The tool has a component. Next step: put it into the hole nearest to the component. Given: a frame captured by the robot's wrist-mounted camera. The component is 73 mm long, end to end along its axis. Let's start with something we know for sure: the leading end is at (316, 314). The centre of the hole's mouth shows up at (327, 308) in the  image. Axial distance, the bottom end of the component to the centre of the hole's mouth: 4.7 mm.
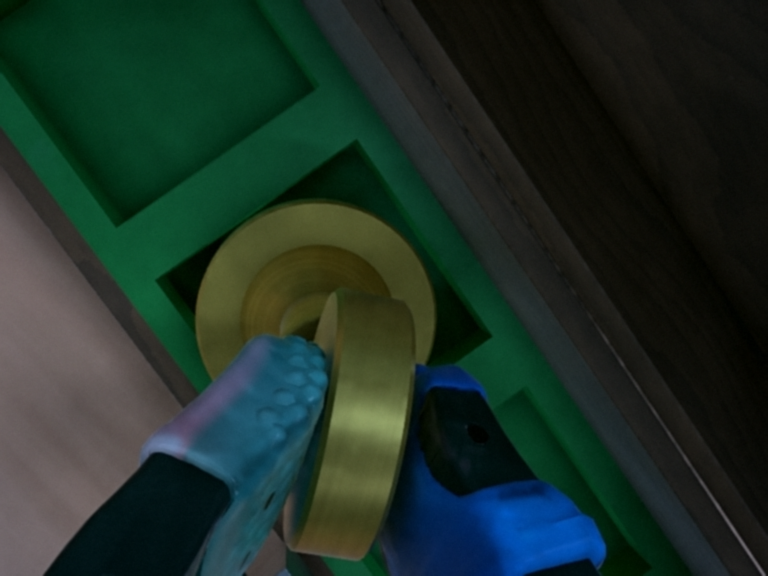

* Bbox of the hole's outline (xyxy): [152, 136, 494, 476]
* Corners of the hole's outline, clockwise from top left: (152, 279), (356, 136), (494, 336), (298, 476)
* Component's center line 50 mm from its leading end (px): (339, 397)
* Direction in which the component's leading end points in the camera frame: [-0.13, -0.17, 0.98]
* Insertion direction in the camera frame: [-0.09, -0.08, 0.99]
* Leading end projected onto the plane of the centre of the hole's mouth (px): (316, 311)

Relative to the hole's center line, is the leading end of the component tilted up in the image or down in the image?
Up

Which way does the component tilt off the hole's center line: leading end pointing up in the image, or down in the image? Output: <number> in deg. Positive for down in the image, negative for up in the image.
-5

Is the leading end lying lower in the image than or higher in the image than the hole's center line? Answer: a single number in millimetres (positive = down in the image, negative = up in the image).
+0.5
